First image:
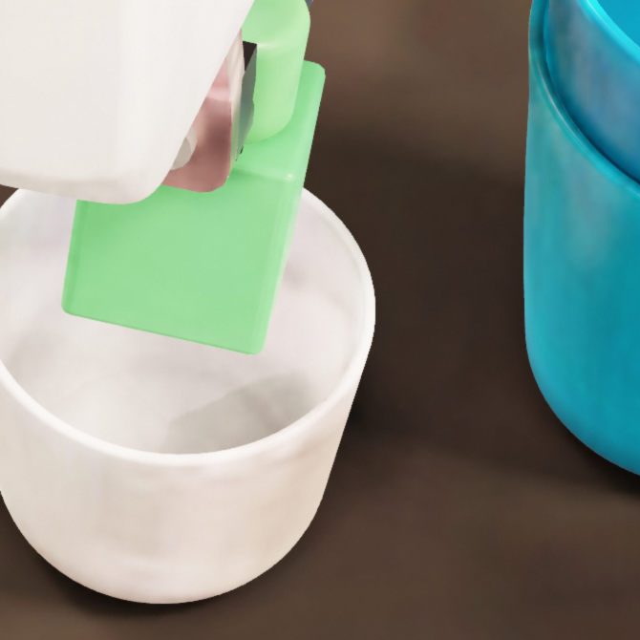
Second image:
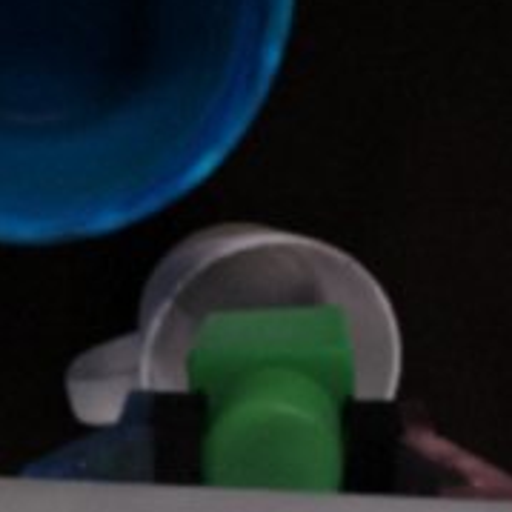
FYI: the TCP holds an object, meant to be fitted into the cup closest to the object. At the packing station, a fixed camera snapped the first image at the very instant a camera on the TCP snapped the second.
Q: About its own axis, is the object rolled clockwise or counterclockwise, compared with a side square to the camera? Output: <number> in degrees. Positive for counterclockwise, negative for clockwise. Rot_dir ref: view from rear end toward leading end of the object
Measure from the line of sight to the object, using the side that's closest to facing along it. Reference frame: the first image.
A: -4
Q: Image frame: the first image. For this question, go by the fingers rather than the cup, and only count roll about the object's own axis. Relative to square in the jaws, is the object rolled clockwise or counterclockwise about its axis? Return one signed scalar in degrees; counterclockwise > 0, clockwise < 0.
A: 6
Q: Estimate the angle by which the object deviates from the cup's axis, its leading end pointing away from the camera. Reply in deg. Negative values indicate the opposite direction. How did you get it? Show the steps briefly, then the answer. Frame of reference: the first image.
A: If it were straight, the object would be seen about 37° from end-on
It's seen about 52° from end-on
Its rear end leans 52 - 37 = 15° away from the camera, so its leading end points towards the camera
=> -15
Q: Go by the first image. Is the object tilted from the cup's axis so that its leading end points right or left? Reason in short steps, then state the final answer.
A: Leading end at [177, 278]
10 mm back along its center line: [186, 227]
If it were straight, that would be at [180, 238]
The difference has a component of 5.5 px right
At about 6.56 px/mm, that's 5.5 / 6.56 = 0.8 mm
Its rear end leans asin(0.8 / 10) = 5° that way, so its leading end points left
=> Left
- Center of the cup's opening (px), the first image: [173, 296]
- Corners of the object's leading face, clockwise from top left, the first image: [97, 197], [292, 241], [260, 361], [56, 316]
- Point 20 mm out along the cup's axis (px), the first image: [179, 218]
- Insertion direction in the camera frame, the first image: [-0.14, 0.58, 0.80]
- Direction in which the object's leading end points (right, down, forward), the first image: [-0.21, 0.76, 0.61]
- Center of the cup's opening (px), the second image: [272, 369]
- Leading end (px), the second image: [278, 374]
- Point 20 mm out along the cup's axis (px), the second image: [295, 398]
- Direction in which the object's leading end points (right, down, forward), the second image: [0.09, -0.23, 0.97]
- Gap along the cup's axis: 5.2 mm
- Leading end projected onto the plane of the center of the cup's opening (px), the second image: [273, 367]
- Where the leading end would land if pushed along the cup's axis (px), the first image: [175, 297]
